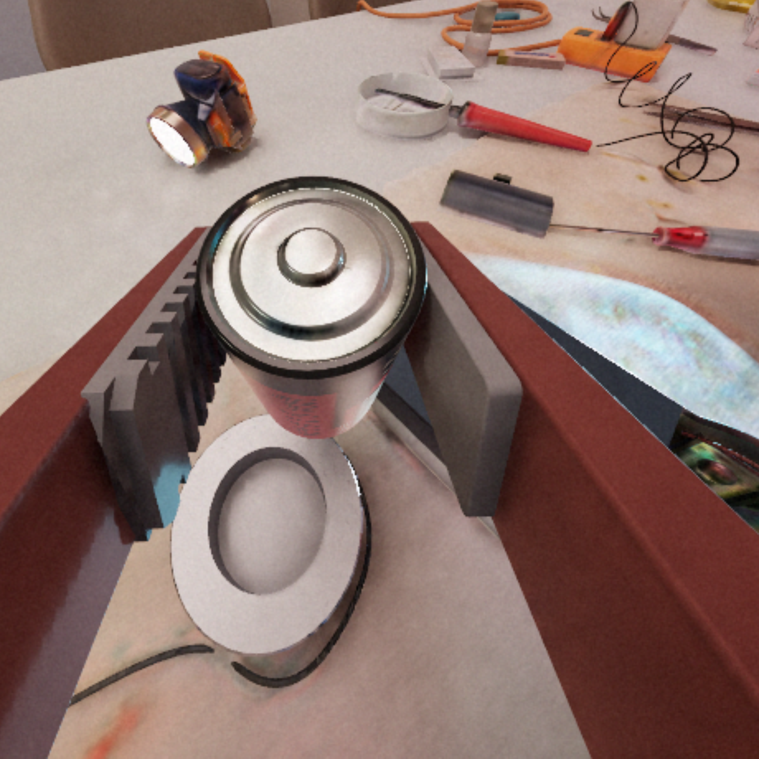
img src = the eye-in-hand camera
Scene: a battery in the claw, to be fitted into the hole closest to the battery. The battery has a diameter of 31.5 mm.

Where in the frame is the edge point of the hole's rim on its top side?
(273, 446)
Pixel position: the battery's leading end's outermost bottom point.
(317, 439)
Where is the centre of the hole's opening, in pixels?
(267, 512)
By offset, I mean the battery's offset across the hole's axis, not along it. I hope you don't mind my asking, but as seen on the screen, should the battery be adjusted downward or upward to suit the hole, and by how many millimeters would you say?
Downward, 24.6 mm
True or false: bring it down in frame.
True
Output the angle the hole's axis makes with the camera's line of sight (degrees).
10.5°
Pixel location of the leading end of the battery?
(317, 371)
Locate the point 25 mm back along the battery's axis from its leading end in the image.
(315, 338)
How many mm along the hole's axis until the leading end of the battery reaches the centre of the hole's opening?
Can't tell exactly from nearly end-on: roughly 33 to 47 mm. A look from the side would help.
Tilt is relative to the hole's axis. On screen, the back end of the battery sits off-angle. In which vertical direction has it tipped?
Down
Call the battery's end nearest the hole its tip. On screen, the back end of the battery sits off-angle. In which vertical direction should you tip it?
Up
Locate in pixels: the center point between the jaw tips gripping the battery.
(313, 270)
